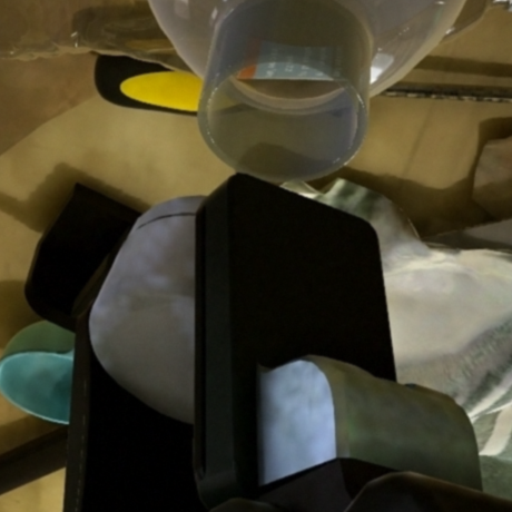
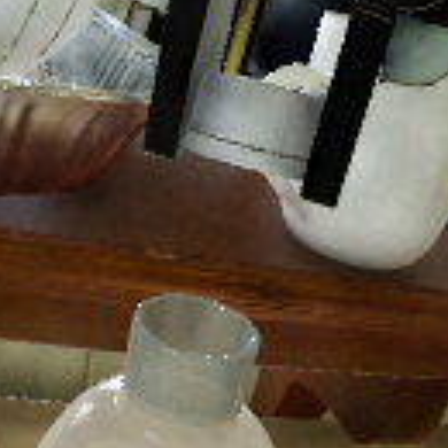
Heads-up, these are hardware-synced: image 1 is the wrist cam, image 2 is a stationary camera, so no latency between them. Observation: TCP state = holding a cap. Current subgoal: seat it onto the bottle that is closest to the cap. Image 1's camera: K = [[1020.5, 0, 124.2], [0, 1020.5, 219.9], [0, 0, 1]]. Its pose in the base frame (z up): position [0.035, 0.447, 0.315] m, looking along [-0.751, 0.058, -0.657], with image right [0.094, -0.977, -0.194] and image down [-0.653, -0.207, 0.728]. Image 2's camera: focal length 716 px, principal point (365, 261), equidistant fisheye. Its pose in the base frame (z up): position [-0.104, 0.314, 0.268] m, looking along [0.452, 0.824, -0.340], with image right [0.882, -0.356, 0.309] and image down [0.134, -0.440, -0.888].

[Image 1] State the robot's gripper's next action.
Tilt the cap's back end 9° to the right and 3° away from the viewer, pivoting on its leading end. Shift the cap 4.5 mm to the right and 3.3 mm away from the viewer. Then guide it straight on.
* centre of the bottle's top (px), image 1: (280, 123)
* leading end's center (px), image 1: (223, 273)
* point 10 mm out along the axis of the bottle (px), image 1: (273, 169)
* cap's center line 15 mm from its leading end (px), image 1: (187, 361)
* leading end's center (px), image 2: (248, 162)
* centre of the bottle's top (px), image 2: (198, 324)
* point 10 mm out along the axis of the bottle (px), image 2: (209, 280)
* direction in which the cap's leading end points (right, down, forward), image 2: [-0.28, 0.94, 0.18]
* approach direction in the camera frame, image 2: [-0.31, 0.89, 0.34]
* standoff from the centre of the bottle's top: 33.4 mm
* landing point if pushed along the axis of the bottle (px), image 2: (207, 314)
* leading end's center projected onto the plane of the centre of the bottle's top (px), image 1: (252, 102)
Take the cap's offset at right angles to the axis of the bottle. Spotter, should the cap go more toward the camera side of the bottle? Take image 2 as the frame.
Yes
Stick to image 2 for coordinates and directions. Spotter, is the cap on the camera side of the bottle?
No
